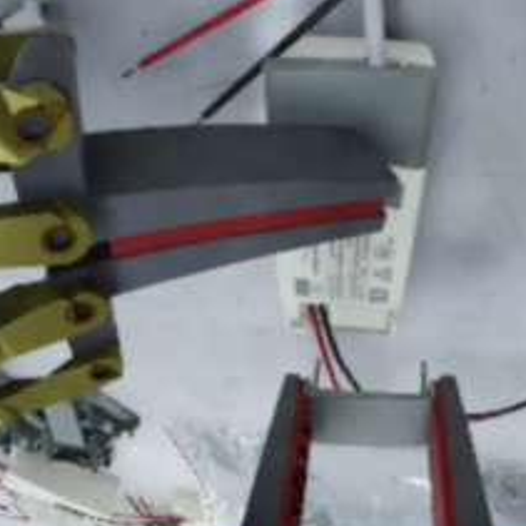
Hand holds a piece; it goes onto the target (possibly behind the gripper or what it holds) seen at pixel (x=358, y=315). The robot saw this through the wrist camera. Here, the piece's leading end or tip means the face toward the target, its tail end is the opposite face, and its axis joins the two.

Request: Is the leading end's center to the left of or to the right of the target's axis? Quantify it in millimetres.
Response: Right, 5.3 mm
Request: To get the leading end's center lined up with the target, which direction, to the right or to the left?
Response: Left
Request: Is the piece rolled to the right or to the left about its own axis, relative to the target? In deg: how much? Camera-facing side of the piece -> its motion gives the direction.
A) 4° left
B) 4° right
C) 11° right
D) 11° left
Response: A
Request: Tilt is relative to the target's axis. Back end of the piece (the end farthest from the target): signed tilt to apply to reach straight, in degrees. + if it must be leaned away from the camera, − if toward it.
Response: 10°
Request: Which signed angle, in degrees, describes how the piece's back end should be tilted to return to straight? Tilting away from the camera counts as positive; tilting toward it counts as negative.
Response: +10°
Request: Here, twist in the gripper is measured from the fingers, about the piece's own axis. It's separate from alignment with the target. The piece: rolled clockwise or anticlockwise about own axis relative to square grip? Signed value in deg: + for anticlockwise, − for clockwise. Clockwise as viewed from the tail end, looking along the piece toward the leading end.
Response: 0
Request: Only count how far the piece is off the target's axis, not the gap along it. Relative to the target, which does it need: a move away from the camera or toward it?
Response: toward
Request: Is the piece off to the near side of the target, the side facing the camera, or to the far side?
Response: far
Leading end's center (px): [370, 382]
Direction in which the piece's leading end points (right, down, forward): [0.08, -0.69, 0.72]
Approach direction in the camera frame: [0.08, -0.81, 0.59]
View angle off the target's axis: 49°
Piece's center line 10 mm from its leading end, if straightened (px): [369, 407]
